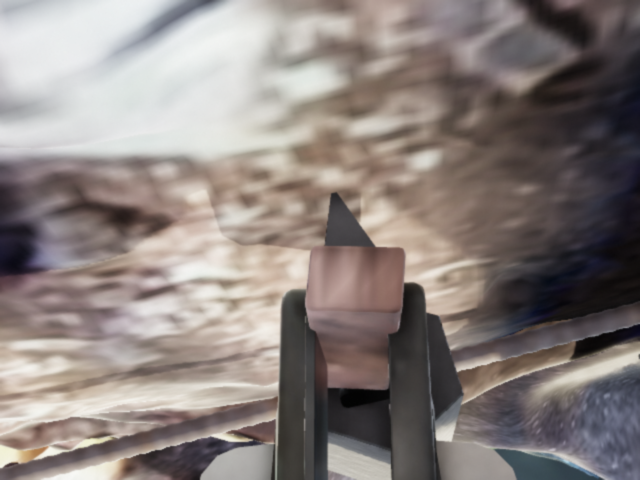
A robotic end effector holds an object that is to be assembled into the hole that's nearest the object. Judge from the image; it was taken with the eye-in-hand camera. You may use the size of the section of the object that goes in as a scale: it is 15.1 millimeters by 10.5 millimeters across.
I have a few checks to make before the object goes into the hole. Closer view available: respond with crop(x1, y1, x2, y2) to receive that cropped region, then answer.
crop(220, 210, 480, 470)
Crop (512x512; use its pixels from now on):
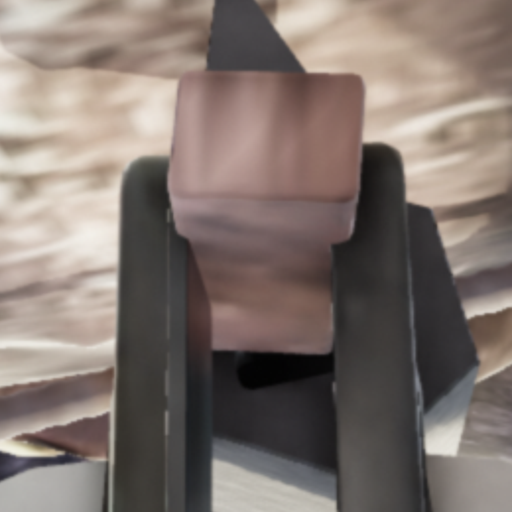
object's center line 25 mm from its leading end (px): (263, 241)
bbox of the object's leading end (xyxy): [198, 260, 335, 358]

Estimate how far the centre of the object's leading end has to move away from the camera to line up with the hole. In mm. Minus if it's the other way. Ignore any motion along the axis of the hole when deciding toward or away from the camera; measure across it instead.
+0.4
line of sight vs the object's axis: 14°
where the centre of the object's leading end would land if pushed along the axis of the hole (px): (268, 317)
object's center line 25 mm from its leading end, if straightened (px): (258, 208)

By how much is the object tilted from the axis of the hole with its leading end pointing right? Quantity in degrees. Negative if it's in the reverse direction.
-1

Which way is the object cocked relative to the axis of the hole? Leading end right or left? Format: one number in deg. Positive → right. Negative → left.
-1
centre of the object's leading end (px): (267, 308)
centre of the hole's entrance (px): (312, 311)

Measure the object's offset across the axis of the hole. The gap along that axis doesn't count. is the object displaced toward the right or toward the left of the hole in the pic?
toward the left
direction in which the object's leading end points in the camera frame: [0.06, 0.41, 0.91]
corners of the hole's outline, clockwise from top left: (214, 270), (379, 235), (413, 355), (241, 392)

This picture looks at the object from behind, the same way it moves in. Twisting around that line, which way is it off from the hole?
Clockwise.

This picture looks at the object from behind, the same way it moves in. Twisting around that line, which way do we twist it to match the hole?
Counterclockwise.

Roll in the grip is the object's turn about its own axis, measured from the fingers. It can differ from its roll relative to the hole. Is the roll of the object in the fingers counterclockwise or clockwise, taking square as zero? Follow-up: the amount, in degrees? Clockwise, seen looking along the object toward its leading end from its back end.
clockwise, 4°

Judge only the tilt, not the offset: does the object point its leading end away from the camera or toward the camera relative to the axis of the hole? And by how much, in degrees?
away, 8°

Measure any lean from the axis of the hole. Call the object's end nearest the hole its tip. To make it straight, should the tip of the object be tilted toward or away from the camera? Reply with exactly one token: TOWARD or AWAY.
TOWARD
